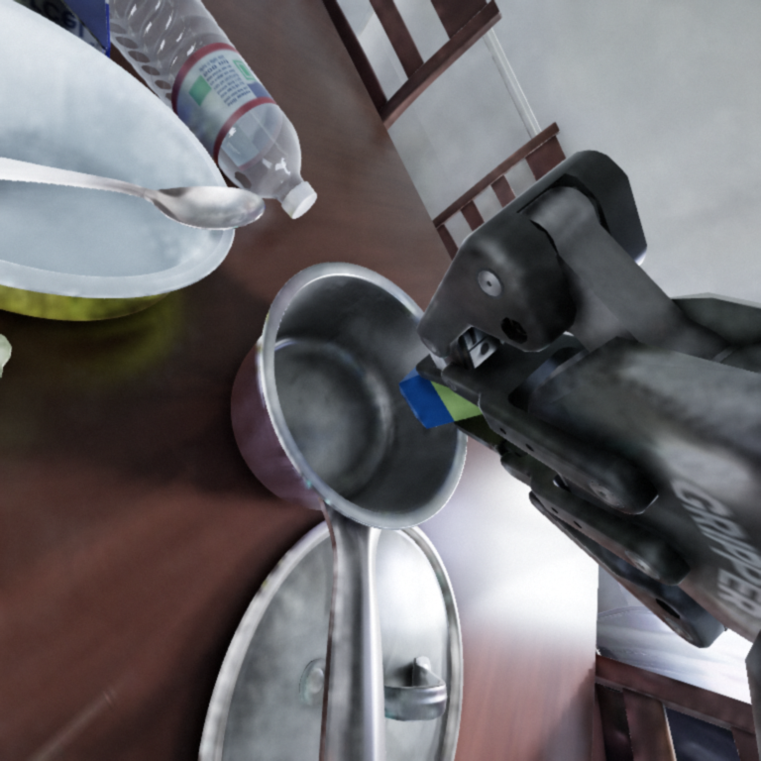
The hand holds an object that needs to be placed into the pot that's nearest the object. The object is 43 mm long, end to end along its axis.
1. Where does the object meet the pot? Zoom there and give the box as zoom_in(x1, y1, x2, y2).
zoom_in(190, 180, 650, 640)
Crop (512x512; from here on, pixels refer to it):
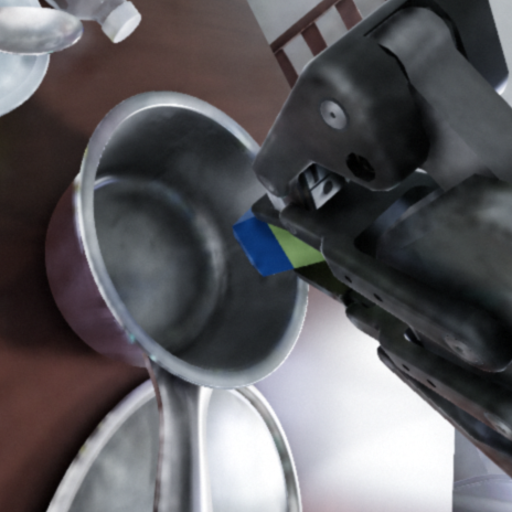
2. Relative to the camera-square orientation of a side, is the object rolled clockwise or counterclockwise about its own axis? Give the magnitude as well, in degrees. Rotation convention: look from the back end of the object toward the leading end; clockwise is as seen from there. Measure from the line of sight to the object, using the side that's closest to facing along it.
Counterclockwise, 18 degrees
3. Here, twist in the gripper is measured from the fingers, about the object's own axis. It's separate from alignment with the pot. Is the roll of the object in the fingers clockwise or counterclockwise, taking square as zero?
Clockwise
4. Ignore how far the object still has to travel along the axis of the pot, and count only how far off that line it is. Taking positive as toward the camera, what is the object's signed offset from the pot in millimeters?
-18 mm
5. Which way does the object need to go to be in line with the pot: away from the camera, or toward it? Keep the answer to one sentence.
It needs to go toward the camera.
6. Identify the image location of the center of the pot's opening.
(221,225)
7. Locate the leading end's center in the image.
(253,239)
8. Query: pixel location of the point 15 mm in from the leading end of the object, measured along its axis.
(275,231)
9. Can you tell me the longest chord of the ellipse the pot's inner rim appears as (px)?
279 px
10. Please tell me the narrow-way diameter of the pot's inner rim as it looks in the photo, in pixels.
188 px
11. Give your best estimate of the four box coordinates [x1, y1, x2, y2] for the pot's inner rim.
[93, 105, 299, 371]
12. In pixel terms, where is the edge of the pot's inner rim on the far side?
(284,202)
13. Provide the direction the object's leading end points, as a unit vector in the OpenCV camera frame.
[-0.69, 0.32, 0.65]
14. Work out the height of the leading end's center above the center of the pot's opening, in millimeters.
2 mm
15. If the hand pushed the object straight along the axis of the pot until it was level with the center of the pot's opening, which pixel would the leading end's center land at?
(250,240)
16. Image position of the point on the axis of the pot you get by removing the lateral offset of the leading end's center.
(225,223)
